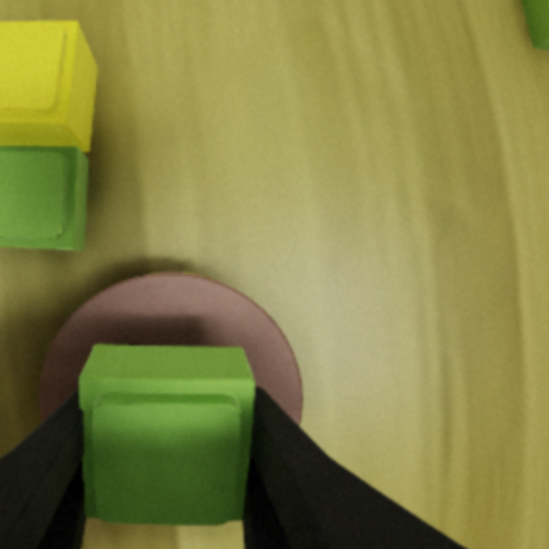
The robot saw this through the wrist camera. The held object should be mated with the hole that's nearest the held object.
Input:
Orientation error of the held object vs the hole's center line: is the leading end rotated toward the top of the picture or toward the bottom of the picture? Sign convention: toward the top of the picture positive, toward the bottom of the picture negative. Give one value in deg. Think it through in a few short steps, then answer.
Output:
Leading end at (167, 413)
20 mm back along its center line: (165, 458)
If it were straight, that would be at (164, 442)
The difference has a component of 17.4 px toward the bottom of the picture
At about 4.97 px/mm, that's 17.4 / 4.97 = 3.5 mm
Its rear end leans asin(3.5 / 20) = 10° that way, so its leading end points toward the top of the picture
Answer: 10
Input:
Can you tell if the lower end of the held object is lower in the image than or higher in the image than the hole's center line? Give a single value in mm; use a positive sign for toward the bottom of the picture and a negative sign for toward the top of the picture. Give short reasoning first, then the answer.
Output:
Leading end at (167, 413), hole at (170, 406)
Gap along the axis ≈ 27.2 mm
Pushed straight in, it lands at (170, 386)
Its miss has a component of 20.4 px toward the top of the picture
Scale that way ≈ 3.55 px/mm
Offset = 20.4 / 3.55 = 5.7 mm
Answer: -5.7
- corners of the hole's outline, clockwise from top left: (109, 343), (235, 347), (228, 465), (106, 460)
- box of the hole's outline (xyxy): [106, 343, 235, 465]
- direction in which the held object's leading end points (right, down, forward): [0.03, -0.09, 1.00]
